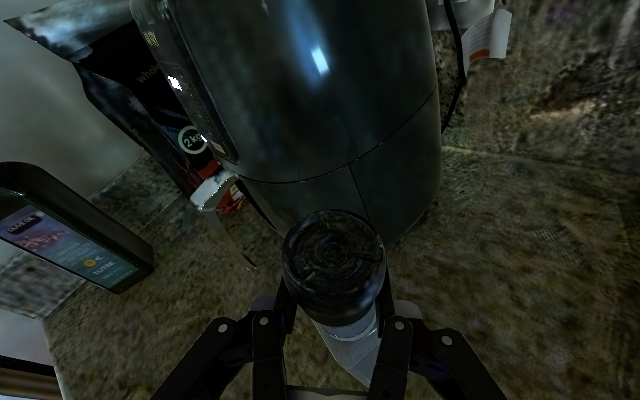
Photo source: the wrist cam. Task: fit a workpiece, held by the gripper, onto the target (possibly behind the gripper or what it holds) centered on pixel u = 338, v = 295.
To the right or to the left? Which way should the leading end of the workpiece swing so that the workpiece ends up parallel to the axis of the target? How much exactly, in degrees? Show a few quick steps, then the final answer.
Leading end at (336, 286)
30 mm back along its center line: (333, 259)
If it were straight, that would be at (320, 262)
The difference has a component of 12.6 px to the right
At about 1.89 px/mm, that's 12.6 / 1.89 = 6.7 mm
Its upper end leans asin(6.7 / 30) = 13° that way, so its leading end points to the left
Answer: 13° right
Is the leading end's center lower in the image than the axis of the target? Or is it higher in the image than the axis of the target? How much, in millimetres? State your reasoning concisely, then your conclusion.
Leading end at (336, 286), target at (338, 295)
Gap along the axis ≈ 21.2 mm
Pushed straight on, it lands at (344, 300)
Its miss has a component of 4.9 px toward the bottom of the picture
Scale that way ≈ 1.51 px/mm
Offset = 4.9 / 1.51 = 3.2 mm
Answer: 3.2 mm lower
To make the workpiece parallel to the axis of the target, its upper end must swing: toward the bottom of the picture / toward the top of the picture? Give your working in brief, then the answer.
Leading end at (336, 286)
30 mm back along its center line: (333, 259)
If it were straight, that would be at (320, 262)
The difference has a component of 1.5 px toward the top of the picture
At about 1.73 px/mm, that's 1.5 / 1.73 = 0.9 mm
Its upper end leans asin(0.9 / 30) = 2° that way, so its leading end points toward the bottom of the picture
Answer: down
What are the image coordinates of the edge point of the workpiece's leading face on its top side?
(334, 252)
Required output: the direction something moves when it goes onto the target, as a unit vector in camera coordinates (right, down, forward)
[0.30, 0.64, 0.70]
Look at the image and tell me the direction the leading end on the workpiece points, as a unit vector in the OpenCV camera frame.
[0.08, 0.69, 0.72]
